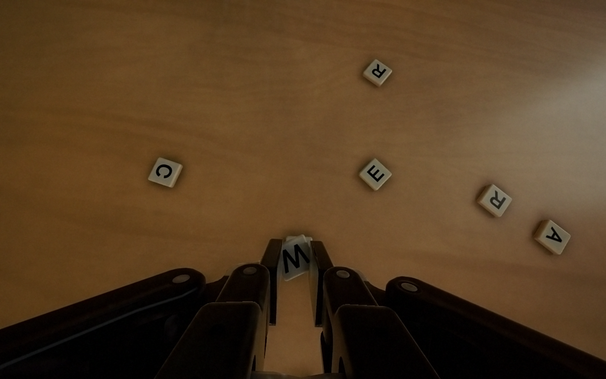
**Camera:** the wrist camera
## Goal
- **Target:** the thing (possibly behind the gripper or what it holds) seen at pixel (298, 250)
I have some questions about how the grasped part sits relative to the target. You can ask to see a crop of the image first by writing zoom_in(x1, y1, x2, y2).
zoom_in(240, 210, 340, 310)
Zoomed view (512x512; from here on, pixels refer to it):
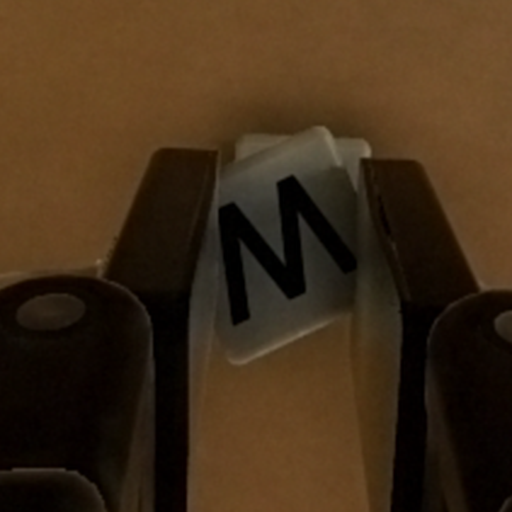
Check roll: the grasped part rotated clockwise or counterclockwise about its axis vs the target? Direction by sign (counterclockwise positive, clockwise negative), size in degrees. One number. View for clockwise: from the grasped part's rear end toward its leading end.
26
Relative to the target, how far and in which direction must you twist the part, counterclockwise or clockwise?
Twist it 26° clockwise.
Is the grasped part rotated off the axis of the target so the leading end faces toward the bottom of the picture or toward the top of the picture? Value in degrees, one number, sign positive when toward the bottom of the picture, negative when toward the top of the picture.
1
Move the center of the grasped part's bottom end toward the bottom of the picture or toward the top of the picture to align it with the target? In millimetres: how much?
Up, 0.4 mm
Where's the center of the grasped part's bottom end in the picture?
x=279, y=239
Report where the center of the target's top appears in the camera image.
x=300, y=207
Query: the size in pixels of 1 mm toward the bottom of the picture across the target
7.6
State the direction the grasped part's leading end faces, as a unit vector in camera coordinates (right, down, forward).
[-0.05, 0.21, 0.98]
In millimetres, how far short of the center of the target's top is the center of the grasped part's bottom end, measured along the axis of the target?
Can't tell exactly from nearly end-on: about 20 to 36 mm. A side view would settle it.
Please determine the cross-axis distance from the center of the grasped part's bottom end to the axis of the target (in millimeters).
2.5 mm
